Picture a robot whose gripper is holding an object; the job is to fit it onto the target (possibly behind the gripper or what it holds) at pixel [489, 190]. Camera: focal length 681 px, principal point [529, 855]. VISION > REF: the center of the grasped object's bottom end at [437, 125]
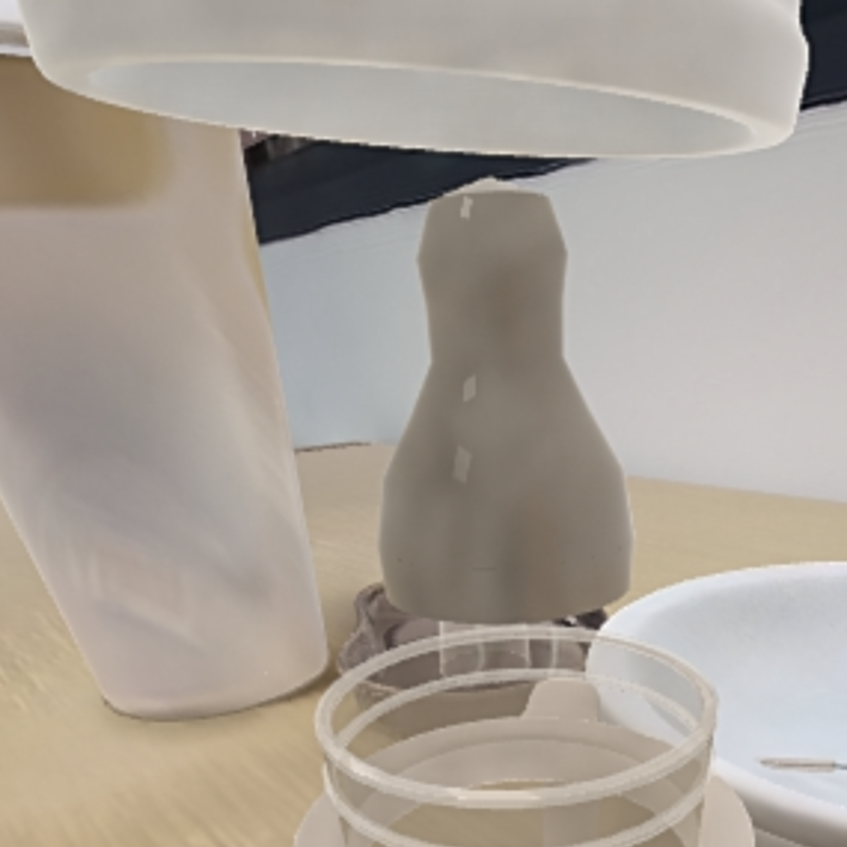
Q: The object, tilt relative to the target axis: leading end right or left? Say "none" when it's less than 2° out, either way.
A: left
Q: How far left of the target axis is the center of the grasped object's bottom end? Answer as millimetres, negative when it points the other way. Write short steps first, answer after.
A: Leading end at [437, 125], target at [489, 190]
Gap along the axis ≈ 3.7 mm
Pushed straight on, it lands at [442, 193]
Its miss has a component of 46.8 px left
Scale that way ≈ 12.95 px/mm
Offset = 46.8 / 12.95 = 3.6 mm
So: 3.6
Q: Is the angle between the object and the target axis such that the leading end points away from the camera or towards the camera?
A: away
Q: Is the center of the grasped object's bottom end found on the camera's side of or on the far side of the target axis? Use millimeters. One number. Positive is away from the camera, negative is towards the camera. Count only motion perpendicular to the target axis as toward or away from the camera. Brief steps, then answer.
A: Leading end at [437, 125], target at [489, 190]
Gap along the axis ≈ 3.7 mm
Pushed straight on, it lands at [442, 193]
Its miss has a component of 1.9 px away from the camera
Scale that way ≈ 2.3 px/mm
Offset = 1.9 / 2.3 = 0.8 mm
So: 0.8
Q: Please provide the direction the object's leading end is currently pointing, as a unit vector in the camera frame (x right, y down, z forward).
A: [-0.05, 0.73, 0.68]
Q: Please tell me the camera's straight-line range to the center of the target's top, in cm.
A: 7.3 cm
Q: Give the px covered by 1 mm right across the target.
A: 13.0
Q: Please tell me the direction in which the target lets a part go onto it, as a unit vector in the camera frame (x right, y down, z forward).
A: [0.03, 0.80, 0.60]
